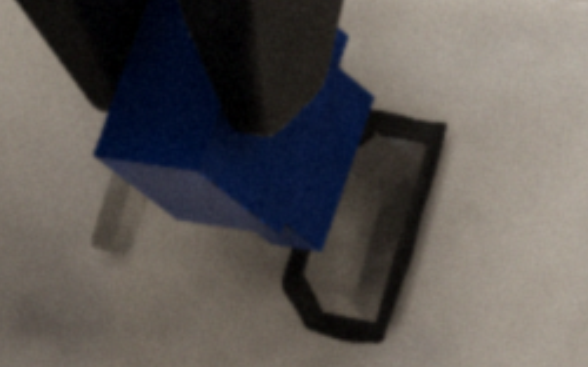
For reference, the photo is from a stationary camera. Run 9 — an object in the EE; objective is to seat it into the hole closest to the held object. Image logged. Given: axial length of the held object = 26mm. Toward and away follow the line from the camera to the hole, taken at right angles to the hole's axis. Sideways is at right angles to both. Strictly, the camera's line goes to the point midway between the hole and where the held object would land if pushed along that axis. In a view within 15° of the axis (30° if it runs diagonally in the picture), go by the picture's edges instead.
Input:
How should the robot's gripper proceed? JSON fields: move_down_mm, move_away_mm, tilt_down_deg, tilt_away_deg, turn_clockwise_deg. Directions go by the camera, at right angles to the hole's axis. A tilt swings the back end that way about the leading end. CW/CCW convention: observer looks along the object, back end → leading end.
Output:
{"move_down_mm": 2.3, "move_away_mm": -4.5, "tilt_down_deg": 4, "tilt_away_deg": -5, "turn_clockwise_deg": 0}
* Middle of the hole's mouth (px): [358, 223]
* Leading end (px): [314, 169]
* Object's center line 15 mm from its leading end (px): [237, 107]
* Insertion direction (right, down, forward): [0.48, 0.32, 0.82]
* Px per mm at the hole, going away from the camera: 8.6
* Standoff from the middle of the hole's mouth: 4.9 mm
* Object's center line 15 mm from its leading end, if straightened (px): [239, 123]
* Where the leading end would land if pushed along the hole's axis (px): [337, 183]
